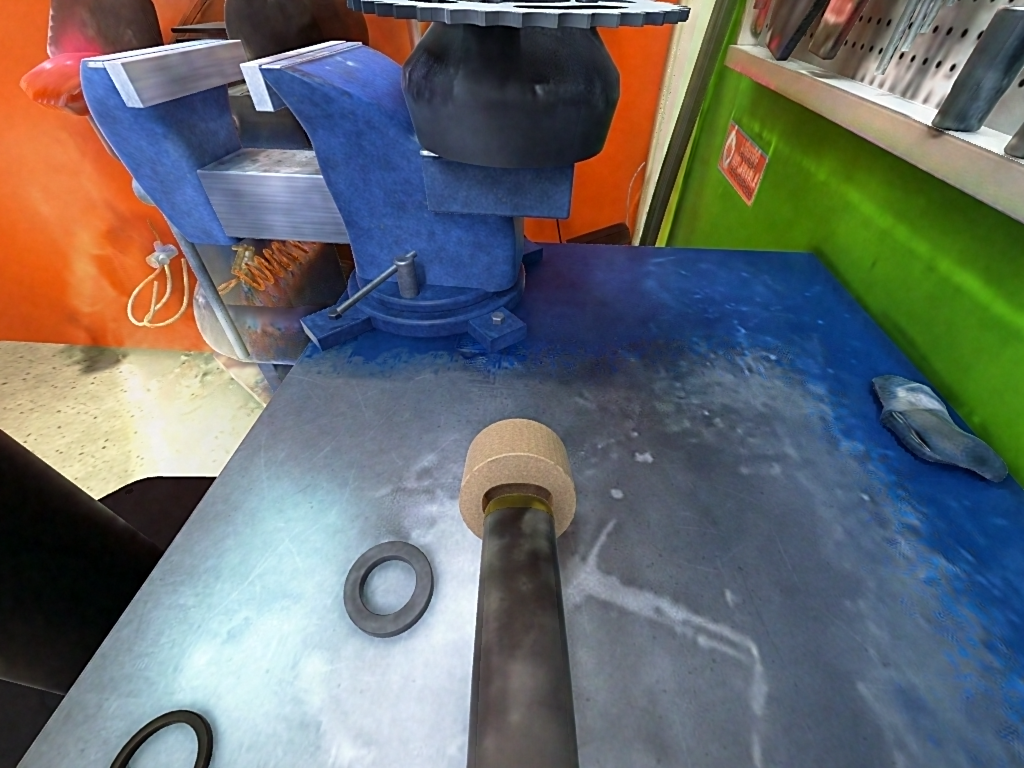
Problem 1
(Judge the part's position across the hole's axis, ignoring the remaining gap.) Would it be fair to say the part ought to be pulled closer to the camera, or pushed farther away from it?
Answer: pulled
